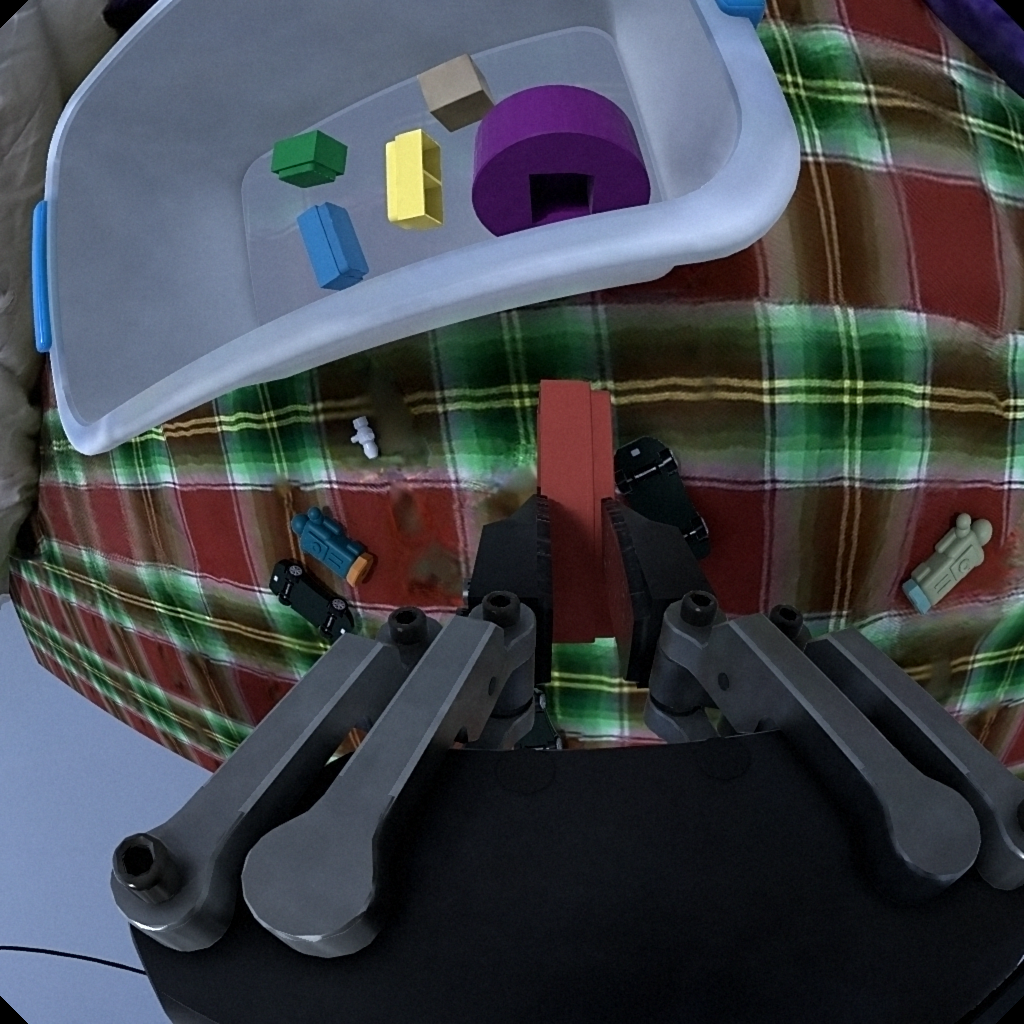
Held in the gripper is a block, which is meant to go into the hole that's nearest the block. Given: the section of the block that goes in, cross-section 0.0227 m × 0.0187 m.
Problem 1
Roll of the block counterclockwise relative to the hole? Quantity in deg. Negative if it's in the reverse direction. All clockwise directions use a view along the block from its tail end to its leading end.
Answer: -4

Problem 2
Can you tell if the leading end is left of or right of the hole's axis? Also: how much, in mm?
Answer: Left, 2.5 mm

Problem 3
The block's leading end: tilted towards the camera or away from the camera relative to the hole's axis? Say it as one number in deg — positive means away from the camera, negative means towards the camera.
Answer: 1

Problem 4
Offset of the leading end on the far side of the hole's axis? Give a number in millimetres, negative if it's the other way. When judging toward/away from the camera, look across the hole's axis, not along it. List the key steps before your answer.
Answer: Leading end at [571, 398], hole at [561, 199]
Gap along the axis ≈ 70.9 mm
Pushed straight in, it lands at [556, 218]
Its miss has a component of 18.4 px away from the camera
Scale that way ≈ 1.97 px/mm
Offset = 18.4 / 1.97 = 9.3 mm
Final answer: 9.3

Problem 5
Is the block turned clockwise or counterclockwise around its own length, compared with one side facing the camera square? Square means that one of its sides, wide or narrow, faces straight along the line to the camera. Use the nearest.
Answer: Clockwise

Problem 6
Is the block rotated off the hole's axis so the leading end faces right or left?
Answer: Right
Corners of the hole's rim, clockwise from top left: [528, 174], [594, 172], [591, 223], [532, 225]
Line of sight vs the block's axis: 65°
